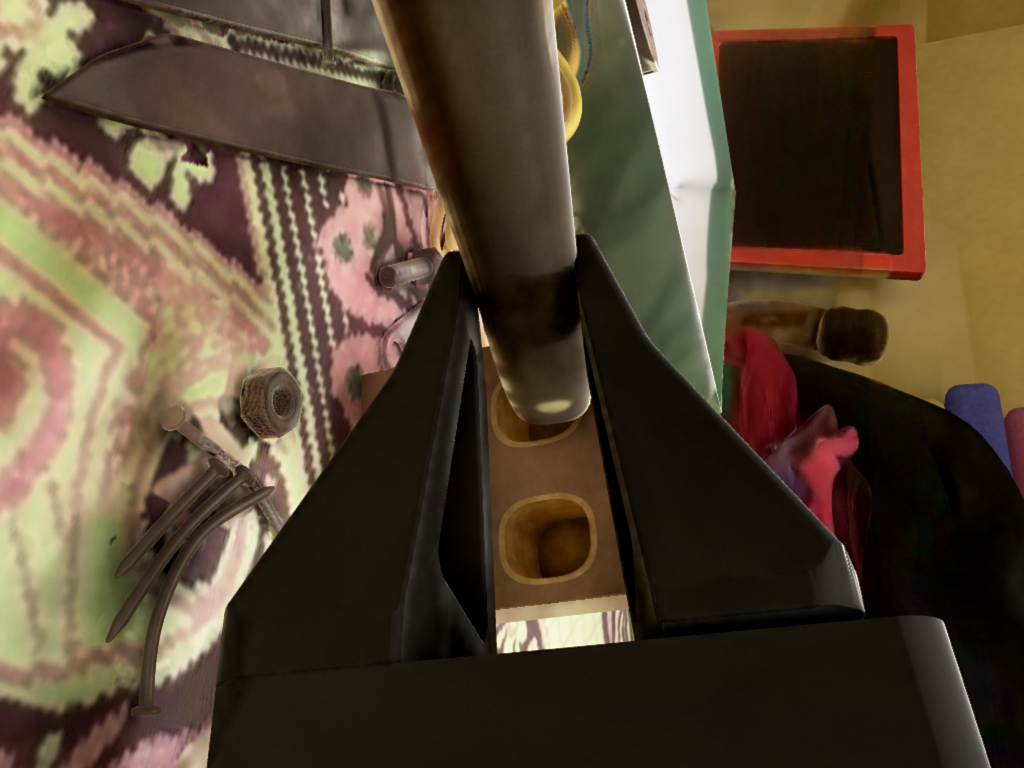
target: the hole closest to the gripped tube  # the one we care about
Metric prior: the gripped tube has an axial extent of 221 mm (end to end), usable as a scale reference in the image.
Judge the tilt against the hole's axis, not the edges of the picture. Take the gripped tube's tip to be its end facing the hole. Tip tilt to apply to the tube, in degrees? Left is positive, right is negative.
-15°
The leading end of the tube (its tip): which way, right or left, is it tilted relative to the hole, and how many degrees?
Left, 15°
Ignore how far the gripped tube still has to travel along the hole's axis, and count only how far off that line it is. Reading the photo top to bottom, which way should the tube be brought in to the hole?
Toward the bottom
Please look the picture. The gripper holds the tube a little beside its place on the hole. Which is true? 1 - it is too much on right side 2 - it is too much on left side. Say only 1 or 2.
1
